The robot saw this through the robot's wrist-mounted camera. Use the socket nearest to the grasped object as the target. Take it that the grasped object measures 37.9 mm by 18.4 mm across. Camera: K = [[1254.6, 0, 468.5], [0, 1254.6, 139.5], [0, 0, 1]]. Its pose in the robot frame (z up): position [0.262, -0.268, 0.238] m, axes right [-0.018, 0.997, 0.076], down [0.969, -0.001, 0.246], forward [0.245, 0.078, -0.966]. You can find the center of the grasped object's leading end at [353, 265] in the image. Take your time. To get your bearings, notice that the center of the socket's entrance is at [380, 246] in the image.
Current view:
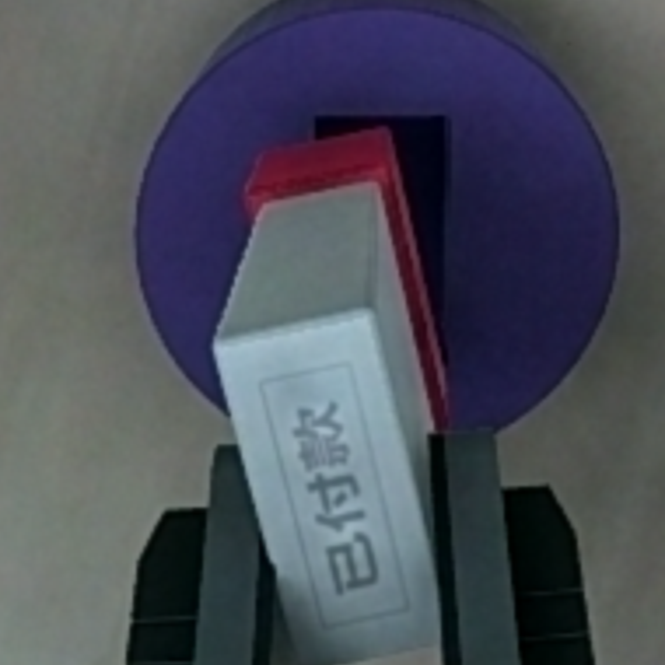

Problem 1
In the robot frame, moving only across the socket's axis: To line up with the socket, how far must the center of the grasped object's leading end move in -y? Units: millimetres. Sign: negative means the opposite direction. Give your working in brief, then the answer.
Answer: Move right ≈ 3.9 mm, along [0.01, 1.00, 0.00]
Move away from the camera ≈ 1.8 mm, along [1.00, -0.01, 0.00]
y: 3.9 × 1.0 + 1.8 × -0.01 = 3.9 mm
So: -3.9

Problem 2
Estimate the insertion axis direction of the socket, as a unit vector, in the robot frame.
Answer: [0.00, 0.00, -1.00]

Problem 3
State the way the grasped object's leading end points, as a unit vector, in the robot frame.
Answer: [0.02, 0.01, -1.00]

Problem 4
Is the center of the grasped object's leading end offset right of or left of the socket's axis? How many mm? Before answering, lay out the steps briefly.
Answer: Leading end at [353, 265], socket at [380, 246]
Gap along the axis ≈ 13.9 mm
Pushed straight in, it lands at [355, 234]
Its miss has a component of 25.8 px left
Scale that way ≈ 6.58 px/mm
Offset = 25.8 / 6.58 = 3.9 mm
So: left, 3.9 mm

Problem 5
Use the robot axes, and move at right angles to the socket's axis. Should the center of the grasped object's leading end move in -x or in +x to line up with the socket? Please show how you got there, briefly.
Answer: Move right ≈ 3.9 mm, along [0.01, 1.00, 0.00]
Move away from the camera ≈ 1.8 mm, along [1.00, -0.01, 0.00]
x: 3.9 × 0.01 + 1.8 × 1.0 = 1.8 mm
So: +x

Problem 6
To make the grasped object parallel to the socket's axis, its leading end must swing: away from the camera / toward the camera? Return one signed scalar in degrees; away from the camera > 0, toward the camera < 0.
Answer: -1

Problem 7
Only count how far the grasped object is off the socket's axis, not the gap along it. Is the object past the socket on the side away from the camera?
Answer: No

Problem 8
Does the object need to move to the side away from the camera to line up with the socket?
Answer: Yes

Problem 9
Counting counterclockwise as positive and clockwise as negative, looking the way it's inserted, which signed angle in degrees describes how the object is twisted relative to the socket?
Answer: 12°

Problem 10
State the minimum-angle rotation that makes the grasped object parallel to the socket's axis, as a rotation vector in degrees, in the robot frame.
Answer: [-1, 1, 0]

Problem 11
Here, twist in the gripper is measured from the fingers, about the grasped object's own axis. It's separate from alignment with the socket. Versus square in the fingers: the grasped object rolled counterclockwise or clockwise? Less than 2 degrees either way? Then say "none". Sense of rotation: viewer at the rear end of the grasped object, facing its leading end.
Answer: counterclockwise

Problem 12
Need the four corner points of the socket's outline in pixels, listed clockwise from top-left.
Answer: [308, 116], [451, 115], [448, 367], [313, 370]

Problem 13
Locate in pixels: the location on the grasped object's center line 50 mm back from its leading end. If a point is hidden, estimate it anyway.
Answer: [341, 420]

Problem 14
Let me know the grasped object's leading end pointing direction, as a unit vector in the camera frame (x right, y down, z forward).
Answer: [-0.06, -0.22, 0.97]

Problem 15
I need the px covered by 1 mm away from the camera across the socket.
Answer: 6.2
